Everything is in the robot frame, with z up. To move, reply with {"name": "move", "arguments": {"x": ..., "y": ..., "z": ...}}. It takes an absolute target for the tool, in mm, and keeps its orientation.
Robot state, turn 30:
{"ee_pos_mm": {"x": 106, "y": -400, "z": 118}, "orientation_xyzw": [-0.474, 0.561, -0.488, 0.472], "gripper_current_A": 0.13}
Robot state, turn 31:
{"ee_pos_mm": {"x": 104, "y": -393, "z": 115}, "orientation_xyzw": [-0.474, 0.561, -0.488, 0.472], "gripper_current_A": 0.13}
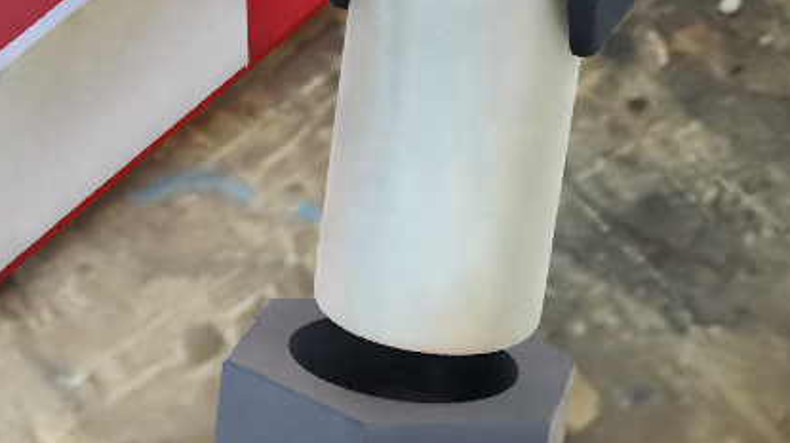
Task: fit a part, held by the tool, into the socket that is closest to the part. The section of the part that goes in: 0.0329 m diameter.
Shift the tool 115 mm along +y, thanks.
{"name": "move", "arguments": {"x": 104, "y": -278, "z": 115}}

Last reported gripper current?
0.13 A

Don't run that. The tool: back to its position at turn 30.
{"name": "move", "arguments": {"x": 106, "y": -400, "z": 118}}
